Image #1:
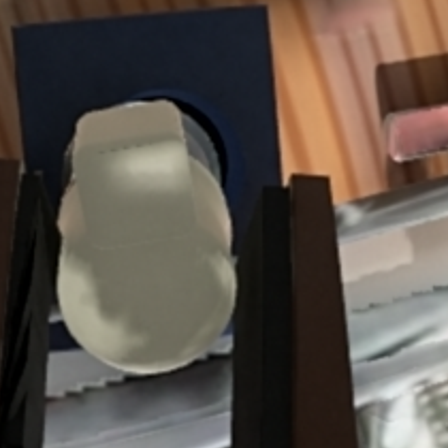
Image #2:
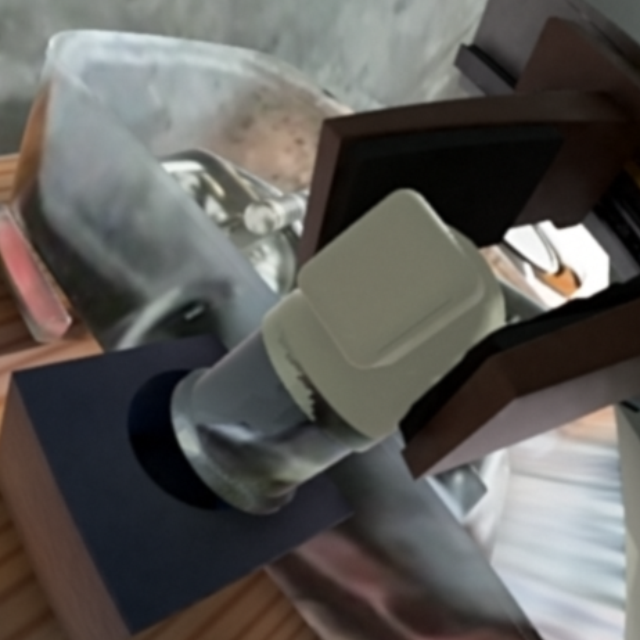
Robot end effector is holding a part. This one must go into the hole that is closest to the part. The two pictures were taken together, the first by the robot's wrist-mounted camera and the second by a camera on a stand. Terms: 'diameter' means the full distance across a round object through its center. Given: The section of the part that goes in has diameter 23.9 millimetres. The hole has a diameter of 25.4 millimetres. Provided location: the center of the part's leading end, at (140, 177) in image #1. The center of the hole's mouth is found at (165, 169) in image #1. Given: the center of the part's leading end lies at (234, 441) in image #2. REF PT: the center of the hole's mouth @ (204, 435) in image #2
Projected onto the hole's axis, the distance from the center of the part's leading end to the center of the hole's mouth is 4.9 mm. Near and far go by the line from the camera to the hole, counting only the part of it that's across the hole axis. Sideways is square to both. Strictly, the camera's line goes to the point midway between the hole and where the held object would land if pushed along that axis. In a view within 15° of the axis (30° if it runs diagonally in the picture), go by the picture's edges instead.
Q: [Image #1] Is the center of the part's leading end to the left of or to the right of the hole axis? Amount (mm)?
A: left, 4 mm

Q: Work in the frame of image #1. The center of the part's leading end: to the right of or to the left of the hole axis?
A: left

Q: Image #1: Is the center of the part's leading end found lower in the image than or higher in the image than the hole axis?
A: lower

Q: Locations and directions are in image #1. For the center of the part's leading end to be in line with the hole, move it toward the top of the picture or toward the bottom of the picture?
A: up

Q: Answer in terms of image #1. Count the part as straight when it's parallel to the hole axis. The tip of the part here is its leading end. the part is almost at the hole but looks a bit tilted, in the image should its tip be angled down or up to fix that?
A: its tip should be angled down.

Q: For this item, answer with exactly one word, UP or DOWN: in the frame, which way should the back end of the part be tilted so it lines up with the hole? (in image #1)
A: UP
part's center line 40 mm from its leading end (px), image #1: (148, 306)
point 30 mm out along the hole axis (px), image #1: (178, 176)
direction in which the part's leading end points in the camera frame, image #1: [0.01, -0.45, 0.89]
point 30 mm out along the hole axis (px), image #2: (309, 313)
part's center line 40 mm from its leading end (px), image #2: (459, 275)
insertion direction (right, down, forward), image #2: [-0.49, 0.51, 0.71]
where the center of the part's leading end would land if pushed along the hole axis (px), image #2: (220, 456)
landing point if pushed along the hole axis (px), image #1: (140, 176)

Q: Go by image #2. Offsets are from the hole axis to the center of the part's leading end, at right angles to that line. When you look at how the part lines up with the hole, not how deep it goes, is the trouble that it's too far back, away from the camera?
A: No

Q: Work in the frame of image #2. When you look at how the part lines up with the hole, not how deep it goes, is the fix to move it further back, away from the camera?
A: Yes
